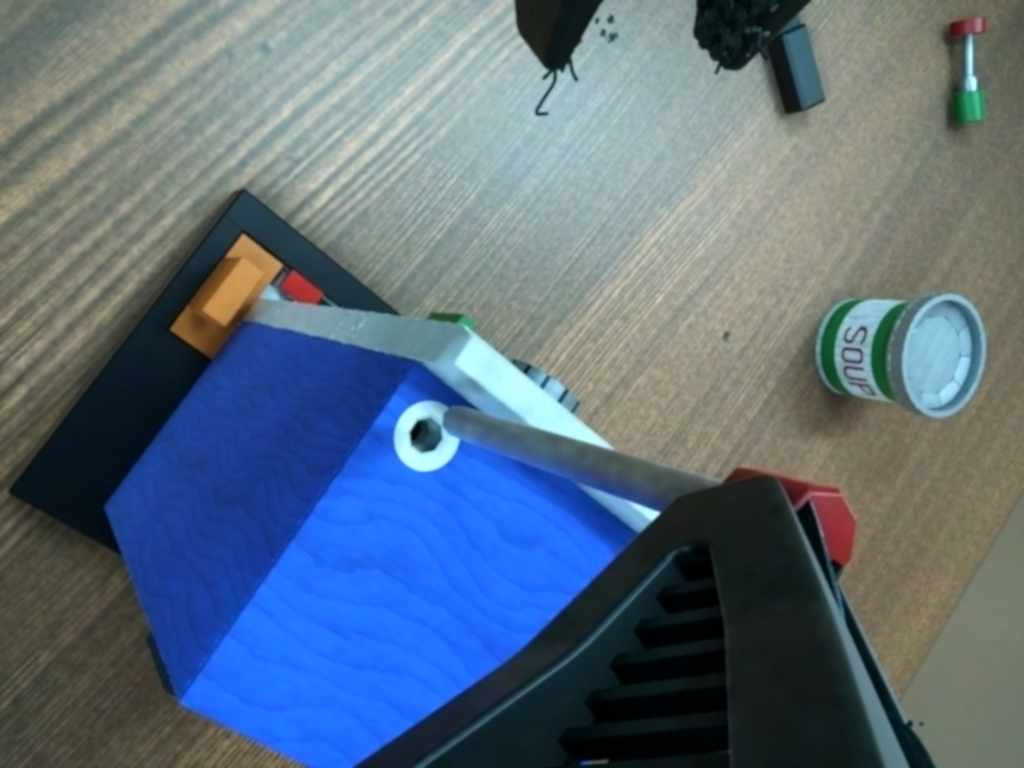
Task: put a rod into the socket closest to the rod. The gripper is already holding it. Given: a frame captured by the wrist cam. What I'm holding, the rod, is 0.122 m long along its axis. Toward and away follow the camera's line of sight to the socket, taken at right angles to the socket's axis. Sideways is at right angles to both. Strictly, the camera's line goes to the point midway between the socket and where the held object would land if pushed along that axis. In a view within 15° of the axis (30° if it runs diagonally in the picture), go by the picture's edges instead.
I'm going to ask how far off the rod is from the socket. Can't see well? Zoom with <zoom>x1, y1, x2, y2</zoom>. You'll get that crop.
<zoom>370, 340, 520, 490</zoom>
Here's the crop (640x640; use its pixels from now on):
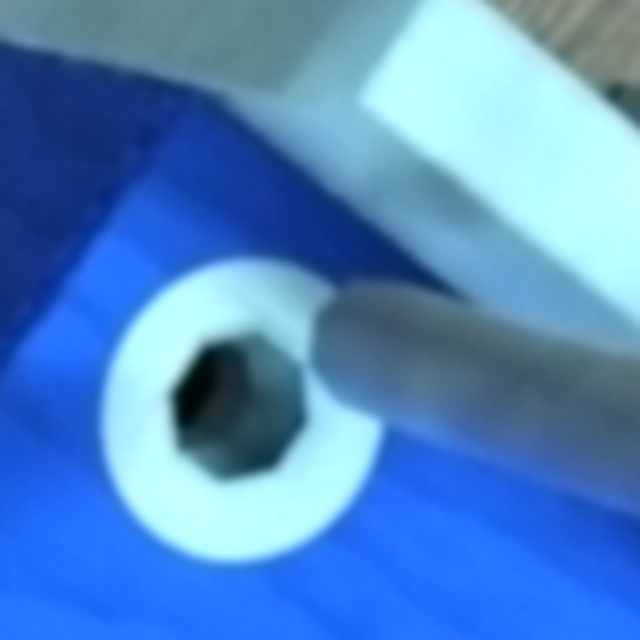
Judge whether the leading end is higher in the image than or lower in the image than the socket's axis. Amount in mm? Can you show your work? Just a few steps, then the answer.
Leading end at (334, 333), socket at (245, 409)
Gap along the axis ≈ 14.5 mm
Pushed straight in, it lands at (235, 299)
Its miss has a component of 99.7 px toward the top of the picture
Scale that way ≈ 16.85 px/mm
Offset = 99.7 / 16.85 = 5.9 mm
Answer: 5.9 mm higher
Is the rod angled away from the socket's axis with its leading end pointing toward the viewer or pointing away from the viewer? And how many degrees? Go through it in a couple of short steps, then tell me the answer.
Leading end at (334, 333)
30 mm back along its center line: (564, 408)
If it were straight, that would be at (582, 420)
The difference has a component of 20.2 px toward the viewer
At about 17.61 px/mm, that's 20.2 / 17.61 = 1.1 mm
Its back end leans asin(1.1 / 30) = 2° that way, so its leading end points away from the viewer
Answer: 2° away
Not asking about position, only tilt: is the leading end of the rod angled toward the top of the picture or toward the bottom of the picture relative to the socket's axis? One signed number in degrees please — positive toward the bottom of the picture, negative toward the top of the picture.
0
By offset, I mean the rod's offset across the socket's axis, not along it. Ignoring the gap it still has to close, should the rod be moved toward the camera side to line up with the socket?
No
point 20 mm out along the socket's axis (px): (386, 467)
